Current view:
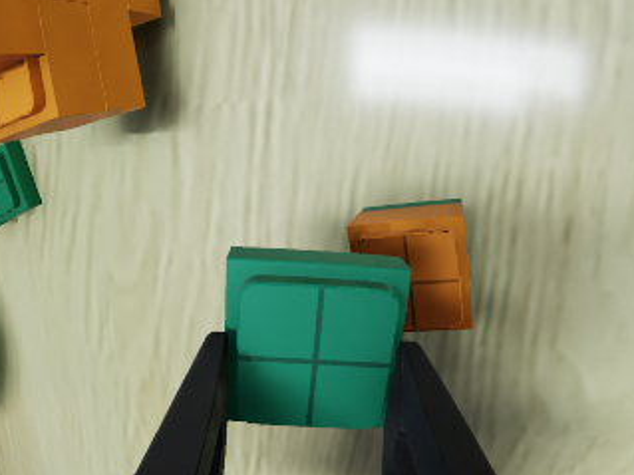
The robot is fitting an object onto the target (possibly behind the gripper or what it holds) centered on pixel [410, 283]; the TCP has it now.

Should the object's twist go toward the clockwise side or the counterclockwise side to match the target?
counterclockwise

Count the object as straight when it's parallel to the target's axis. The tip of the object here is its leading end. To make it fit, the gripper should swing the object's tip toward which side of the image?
Right

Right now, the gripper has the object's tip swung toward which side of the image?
Left

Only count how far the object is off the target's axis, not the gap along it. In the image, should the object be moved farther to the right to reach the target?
Yes

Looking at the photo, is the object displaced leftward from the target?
Yes

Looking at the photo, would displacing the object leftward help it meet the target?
No

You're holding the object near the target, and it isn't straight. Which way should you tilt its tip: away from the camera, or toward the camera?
toward

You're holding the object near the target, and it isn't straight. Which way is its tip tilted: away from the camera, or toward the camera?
away
